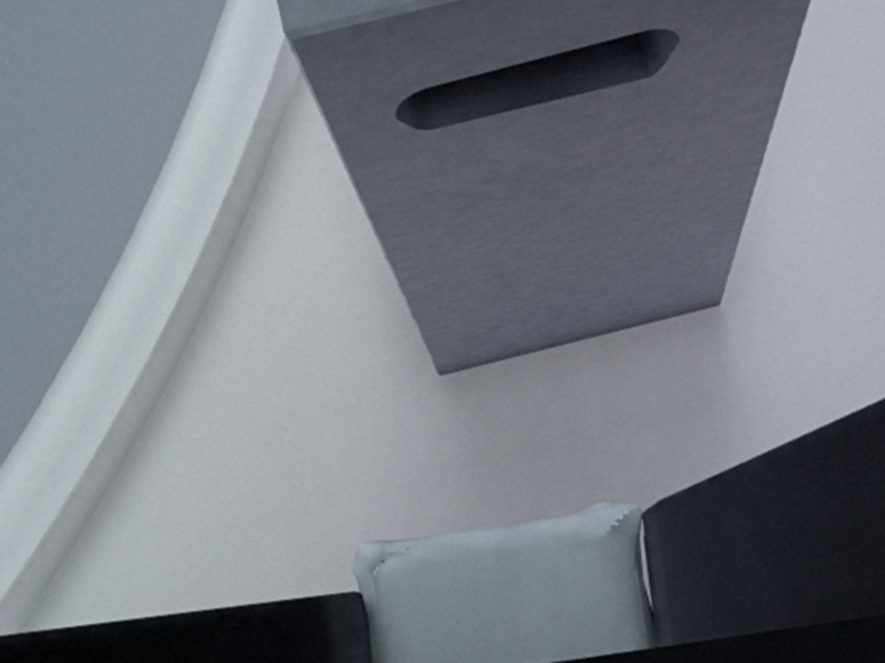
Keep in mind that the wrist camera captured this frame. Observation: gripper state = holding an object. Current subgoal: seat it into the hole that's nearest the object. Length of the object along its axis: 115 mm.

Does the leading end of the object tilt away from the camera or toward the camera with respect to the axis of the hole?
toward

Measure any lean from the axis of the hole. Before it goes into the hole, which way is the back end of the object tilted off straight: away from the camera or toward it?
The back end is tilted 6° away from the camera.

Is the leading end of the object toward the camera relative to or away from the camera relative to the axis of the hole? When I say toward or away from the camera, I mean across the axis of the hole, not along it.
away

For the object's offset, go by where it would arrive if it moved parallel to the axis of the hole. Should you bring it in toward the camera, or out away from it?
In toward the camera

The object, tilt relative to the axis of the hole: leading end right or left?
right

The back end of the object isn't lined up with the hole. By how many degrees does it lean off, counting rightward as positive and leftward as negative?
-7°

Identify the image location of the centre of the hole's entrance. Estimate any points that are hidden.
(537, 81)

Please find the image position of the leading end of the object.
(494, 517)

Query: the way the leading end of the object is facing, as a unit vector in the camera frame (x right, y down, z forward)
[-0.14, -0.96, 0.23]

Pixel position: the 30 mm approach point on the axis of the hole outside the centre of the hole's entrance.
(633, 425)

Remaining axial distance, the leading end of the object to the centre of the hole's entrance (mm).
33.7 mm

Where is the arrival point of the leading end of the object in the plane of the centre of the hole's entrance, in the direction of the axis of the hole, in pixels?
(402, 128)
